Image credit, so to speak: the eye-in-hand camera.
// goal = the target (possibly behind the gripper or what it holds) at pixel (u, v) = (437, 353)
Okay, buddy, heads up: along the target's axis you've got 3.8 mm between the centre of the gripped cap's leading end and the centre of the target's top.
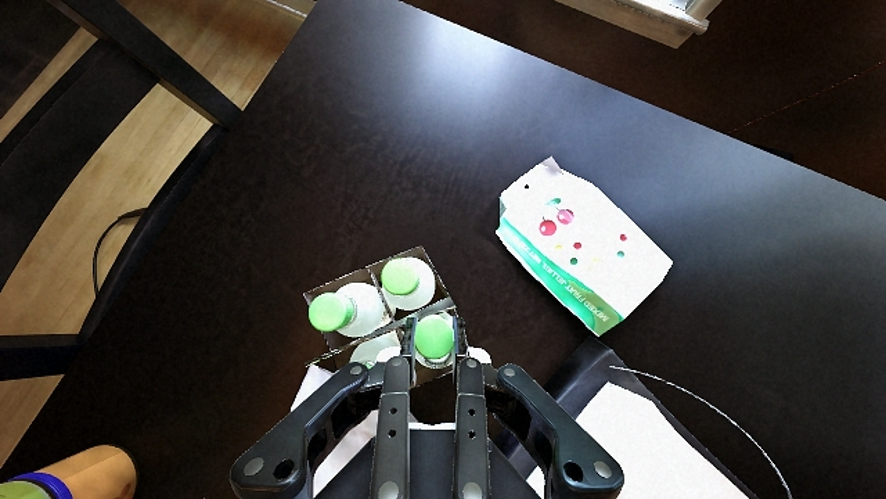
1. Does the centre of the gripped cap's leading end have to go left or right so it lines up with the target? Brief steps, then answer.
Leading end at x=434, y=334, target at x=437, y=353
Gap along the axis ≈ 3.8 mm
Pushed straight on, it lands at x=434, y=334
Its miss has a component of 3.4 px left
Scale that way ≈ 1.5 px/mm
Offset = 3.4 / 1.5 = 2.3 mm
=> right
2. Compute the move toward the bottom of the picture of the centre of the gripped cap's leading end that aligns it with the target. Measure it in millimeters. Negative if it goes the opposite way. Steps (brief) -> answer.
Leading end at x=434, y=334, target at x=437, y=353
Gap along the axis ≈ 3.8 mm
Pushed straight on, it lands at x=434, y=334
Its miss has a component of 19.3 px toward the top of the picture
Scale that way ≈ 1.57 px/mm
Offset = 19.3 / 1.57 = 12.3 mm
=> 12.3
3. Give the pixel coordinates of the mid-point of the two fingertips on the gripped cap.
x=434, y=329
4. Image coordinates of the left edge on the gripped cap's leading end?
x=414, y=334
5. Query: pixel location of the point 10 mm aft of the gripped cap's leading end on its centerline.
x=434, y=336
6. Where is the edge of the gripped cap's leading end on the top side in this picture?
x=434, y=314
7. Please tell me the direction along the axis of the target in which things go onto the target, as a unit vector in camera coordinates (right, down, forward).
[-0.03, 0.18, 0.98]
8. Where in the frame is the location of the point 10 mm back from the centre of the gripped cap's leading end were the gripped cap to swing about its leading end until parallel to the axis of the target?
x=434, y=336
